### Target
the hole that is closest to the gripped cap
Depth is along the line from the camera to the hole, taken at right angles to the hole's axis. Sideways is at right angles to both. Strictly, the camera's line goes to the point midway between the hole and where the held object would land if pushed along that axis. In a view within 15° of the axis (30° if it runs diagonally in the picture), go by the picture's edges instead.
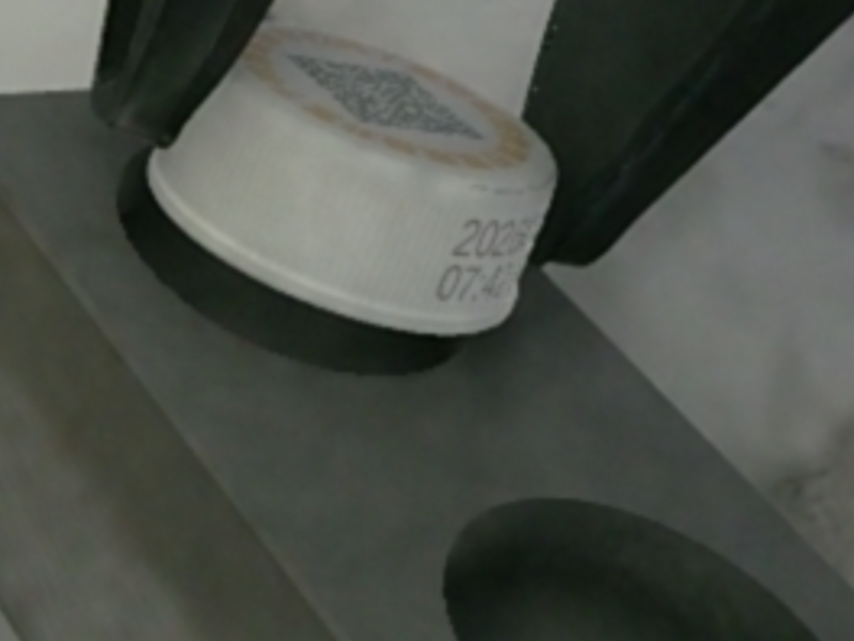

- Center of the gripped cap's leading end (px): (327, 235)
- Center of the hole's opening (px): (296, 247)
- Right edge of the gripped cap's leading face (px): (510, 310)
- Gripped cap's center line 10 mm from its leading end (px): (371, 125)
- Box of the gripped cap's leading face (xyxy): [145, 145, 508, 336]
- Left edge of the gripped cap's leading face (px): (150, 162)
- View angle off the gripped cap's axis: 70°
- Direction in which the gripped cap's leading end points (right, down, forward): [-0.29, 0.89, 0.34]
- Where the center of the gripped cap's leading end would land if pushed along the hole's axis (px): (307, 278)
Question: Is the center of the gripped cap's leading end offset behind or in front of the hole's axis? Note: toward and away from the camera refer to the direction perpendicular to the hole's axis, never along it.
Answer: In front
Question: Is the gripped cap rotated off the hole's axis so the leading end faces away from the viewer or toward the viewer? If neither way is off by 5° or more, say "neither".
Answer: Toward
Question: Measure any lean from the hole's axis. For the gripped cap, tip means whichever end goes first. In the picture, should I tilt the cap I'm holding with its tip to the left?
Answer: Yes
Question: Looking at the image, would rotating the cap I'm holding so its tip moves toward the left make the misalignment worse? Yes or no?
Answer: No
